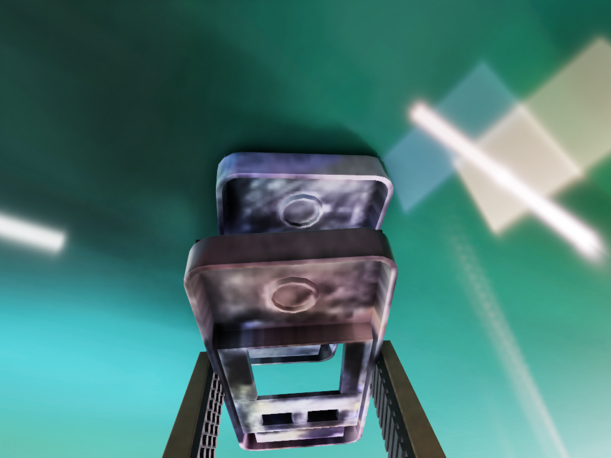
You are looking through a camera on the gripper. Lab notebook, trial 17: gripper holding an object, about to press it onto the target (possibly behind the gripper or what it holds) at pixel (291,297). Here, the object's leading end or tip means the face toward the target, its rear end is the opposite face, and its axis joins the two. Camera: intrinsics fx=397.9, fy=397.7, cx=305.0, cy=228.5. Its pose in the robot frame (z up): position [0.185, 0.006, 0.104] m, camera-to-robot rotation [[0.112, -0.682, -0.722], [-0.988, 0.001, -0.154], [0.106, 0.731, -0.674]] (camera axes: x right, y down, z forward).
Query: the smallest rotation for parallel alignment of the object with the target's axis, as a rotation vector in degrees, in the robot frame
[3, -4, 0]

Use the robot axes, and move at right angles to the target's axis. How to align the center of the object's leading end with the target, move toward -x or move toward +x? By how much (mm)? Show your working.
Move to the right ≈ 0.3 mm, along [0.14, -0.99, 0.00]
Move away from the viewer ≈ -2.7 mm, along [-0.99, -0.14, 0.00]
x: 0.3 × 0.14 + -2.7 × -0.99 = 2.7 mm
So: +x, 2.7 mm

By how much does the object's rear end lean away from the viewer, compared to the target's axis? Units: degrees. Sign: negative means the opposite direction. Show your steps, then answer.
Leading end at (296, 353)
10 mm back along its center line: (297, 378)
If it were straight, that would be at (298, 378)
The difference has a component of 0.9 px toward the viewer
At about 1.1 px/mm, that's 0.9 / 1.1 = 0.8 mm
Its rear end leans asin(0.8 / 10) = 5° that way, so its leading end points away from the viewer
So: -5

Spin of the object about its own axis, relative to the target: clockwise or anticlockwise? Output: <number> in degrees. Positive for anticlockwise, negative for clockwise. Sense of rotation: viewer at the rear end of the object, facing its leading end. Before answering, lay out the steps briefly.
Across its leading end, its midline runs from (223, 358) to (368, 348)
Matched to the target, that would run from (222, 353) to (367, 352)
So it's rolled about 7° anticlockwise
So: 7

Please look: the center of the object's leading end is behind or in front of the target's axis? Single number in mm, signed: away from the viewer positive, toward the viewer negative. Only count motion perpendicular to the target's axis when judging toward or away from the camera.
2.7

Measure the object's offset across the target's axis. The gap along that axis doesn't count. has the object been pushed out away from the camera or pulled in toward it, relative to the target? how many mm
pushed out away from the camera, 2.7 mm

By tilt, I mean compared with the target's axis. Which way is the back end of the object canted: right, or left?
It's canted left.

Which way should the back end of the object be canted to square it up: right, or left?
It should be canted right.

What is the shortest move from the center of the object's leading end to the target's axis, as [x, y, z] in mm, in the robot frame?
[2.7, 0.1, 0.0]
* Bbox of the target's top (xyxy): [213, 172, 401, 368]
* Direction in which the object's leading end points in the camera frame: [-0.07, -0.68, 0.73]
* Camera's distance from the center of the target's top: 16.8 cm
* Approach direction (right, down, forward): [-0.11, -0.73, 0.67]
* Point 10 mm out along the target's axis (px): (293, 318)
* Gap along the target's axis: 23.4 mm
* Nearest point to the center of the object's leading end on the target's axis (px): (296, 349)
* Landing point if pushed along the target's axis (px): (291, 300)
